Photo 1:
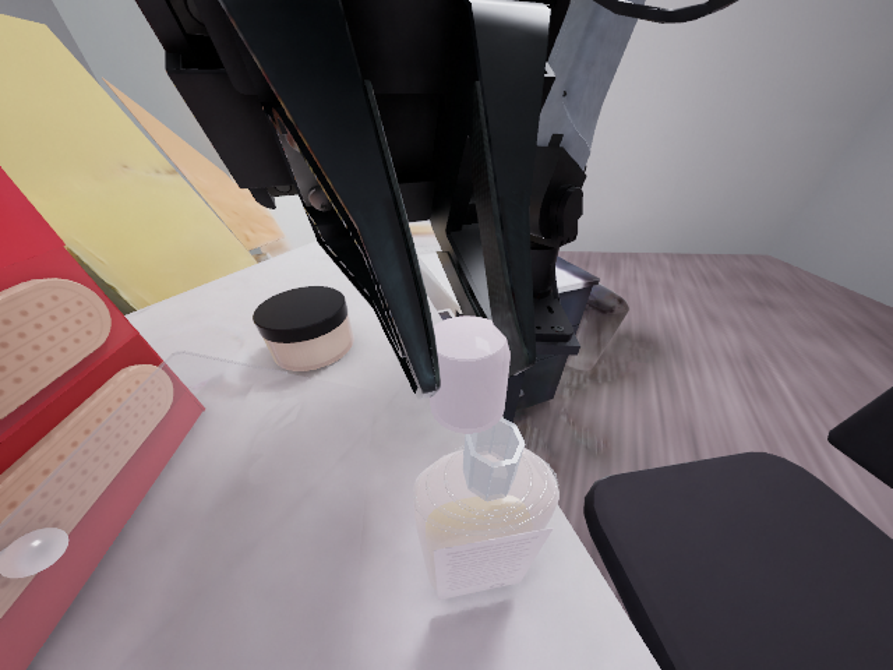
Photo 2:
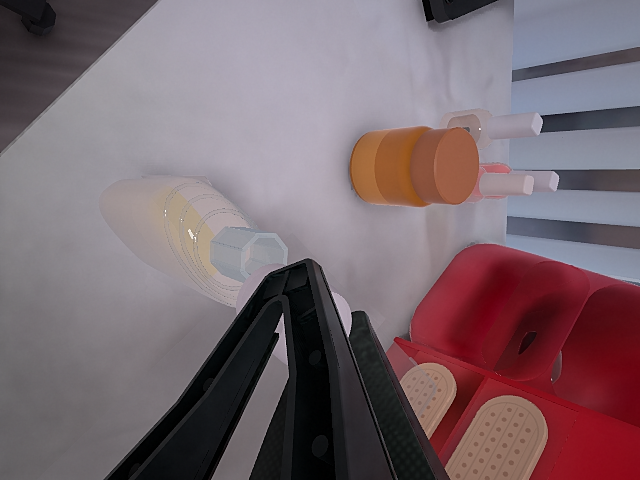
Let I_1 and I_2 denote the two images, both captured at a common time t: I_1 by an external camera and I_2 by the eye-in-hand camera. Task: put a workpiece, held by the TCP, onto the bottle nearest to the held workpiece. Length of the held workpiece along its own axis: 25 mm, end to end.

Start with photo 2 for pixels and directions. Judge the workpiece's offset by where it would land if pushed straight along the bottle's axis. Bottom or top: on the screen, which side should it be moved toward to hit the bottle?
top
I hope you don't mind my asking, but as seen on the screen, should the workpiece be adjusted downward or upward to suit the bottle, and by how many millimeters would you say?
Upward, 10 mm
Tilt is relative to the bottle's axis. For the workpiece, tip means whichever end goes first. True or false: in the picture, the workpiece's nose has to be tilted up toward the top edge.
False
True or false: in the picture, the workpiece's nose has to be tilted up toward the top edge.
False
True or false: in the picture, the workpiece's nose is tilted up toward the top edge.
True
